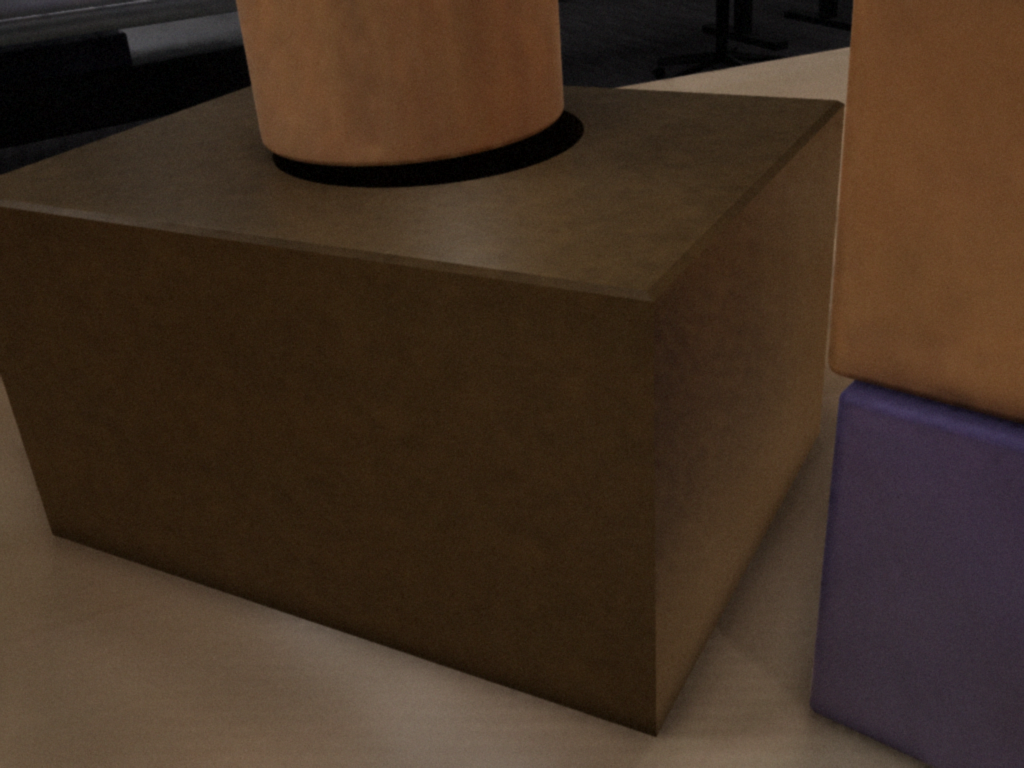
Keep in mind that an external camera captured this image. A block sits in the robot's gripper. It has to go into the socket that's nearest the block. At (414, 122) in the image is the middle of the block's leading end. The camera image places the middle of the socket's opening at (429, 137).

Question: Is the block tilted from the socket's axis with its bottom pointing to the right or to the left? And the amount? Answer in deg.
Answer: 1° right

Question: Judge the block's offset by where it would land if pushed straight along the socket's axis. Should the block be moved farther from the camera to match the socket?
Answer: No

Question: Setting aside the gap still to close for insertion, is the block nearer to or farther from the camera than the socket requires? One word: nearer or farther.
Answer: farther

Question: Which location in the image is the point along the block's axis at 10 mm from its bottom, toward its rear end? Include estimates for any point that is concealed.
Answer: (404, 41)

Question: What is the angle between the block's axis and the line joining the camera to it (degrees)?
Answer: 76

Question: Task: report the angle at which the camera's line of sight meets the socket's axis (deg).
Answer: 75

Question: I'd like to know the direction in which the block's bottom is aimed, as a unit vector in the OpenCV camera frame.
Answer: [0.08, 0.88, 0.47]

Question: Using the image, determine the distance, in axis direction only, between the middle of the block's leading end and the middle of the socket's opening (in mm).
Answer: 1.6

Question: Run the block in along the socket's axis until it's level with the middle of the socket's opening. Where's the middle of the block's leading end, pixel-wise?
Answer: (415, 134)

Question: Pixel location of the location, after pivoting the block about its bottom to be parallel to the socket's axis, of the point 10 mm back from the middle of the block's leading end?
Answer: (405, 41)
